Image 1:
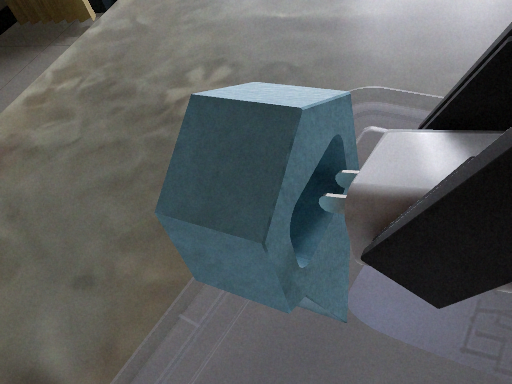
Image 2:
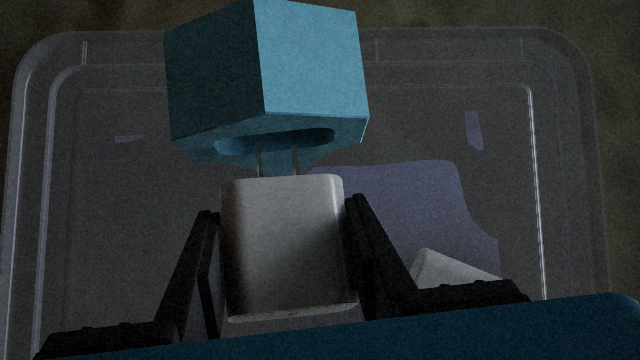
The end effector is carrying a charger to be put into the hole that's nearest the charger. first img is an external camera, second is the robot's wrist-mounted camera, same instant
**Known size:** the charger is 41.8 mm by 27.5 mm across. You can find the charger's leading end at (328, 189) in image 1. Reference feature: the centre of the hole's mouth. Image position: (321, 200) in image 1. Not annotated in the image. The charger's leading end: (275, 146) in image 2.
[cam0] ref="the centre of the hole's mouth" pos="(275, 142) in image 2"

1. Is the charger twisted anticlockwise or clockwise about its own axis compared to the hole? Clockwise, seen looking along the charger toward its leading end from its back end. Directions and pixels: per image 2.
Clockwise
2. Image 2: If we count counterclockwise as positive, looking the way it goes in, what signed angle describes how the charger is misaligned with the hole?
-10°
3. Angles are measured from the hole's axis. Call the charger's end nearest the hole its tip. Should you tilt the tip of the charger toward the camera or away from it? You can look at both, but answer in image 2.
toward
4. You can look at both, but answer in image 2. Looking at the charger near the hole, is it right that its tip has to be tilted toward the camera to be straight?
Yes
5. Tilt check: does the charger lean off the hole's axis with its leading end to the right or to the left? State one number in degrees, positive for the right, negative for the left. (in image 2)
0
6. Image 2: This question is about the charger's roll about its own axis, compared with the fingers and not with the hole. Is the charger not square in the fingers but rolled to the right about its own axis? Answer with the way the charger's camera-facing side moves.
Yes
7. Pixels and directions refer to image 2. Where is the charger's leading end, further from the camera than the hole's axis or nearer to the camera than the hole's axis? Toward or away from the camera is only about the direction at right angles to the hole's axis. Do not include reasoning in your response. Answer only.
Nearer
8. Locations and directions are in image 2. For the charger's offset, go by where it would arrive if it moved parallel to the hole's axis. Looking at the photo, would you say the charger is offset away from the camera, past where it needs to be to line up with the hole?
No
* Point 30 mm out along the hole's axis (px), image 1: (413, 220)
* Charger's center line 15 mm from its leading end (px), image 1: (373, 194)
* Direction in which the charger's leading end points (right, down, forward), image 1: [-0.81, -0.09, 0.58]
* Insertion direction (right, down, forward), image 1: [-0.86, -0.20, 0.47]
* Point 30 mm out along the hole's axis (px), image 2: (284, 223)
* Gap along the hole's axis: 3.0 mm
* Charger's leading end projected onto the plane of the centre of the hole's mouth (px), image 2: (274, 138)
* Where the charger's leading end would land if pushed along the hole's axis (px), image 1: (319, 188)
